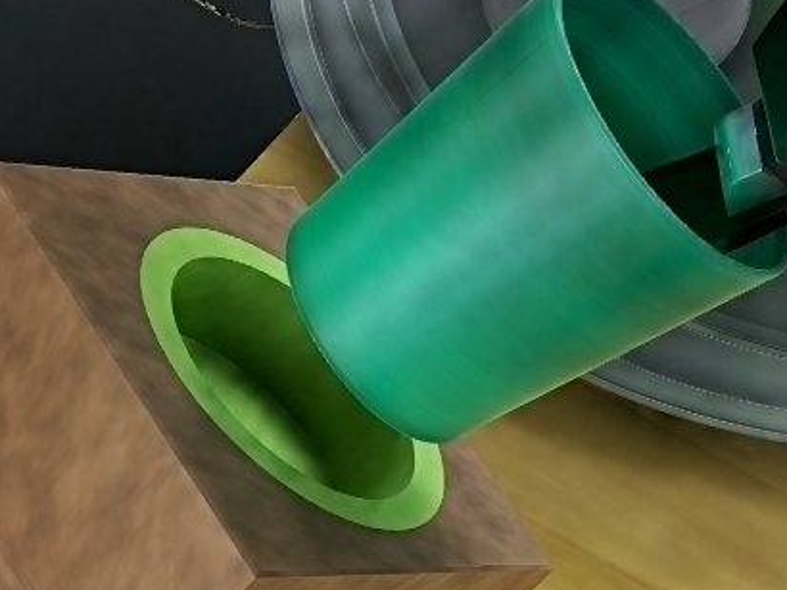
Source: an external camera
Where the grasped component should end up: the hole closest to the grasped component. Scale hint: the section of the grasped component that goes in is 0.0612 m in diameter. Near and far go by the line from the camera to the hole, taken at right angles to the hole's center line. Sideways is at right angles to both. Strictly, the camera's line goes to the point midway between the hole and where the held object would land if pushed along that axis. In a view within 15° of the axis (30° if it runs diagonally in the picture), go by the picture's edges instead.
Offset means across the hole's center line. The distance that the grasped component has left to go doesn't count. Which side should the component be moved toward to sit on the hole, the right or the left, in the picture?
left

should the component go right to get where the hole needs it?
no

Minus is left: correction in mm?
-4.8 mm

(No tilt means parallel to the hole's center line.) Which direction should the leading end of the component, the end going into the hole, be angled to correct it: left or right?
right

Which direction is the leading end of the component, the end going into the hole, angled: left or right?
left

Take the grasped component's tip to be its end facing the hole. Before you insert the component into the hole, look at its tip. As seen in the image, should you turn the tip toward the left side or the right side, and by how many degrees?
The right side, 9.1 degrees

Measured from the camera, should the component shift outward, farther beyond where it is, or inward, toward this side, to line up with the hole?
Outward

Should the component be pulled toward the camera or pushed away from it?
pushed
